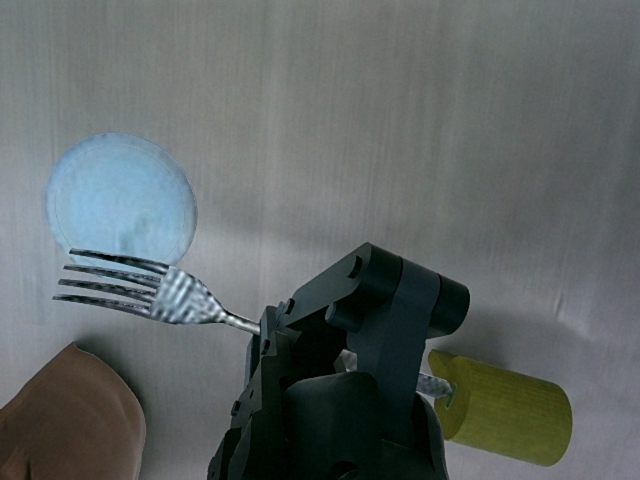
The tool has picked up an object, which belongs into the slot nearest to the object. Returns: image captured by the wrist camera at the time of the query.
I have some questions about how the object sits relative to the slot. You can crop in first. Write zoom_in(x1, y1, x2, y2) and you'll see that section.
zoom_in(390, 350, 490, 450)
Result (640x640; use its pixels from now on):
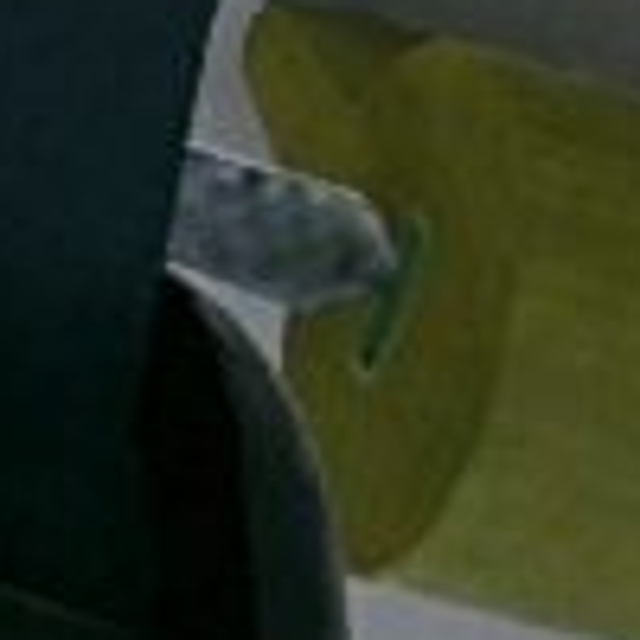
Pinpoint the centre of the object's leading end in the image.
[386, 274]
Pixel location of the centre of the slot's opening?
[391, 299]
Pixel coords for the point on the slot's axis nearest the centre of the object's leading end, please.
[362, 291]
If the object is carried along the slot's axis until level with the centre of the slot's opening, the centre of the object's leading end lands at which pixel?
[415, 282]
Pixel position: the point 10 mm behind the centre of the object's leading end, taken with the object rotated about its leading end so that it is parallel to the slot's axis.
[258, 238]
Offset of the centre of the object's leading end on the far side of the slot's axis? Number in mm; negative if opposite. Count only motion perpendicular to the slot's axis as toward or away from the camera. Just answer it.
-3.5
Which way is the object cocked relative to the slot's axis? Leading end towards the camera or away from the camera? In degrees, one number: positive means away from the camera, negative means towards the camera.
13
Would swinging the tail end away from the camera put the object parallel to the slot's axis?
Yes
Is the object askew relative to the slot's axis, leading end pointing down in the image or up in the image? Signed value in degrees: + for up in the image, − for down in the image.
-2
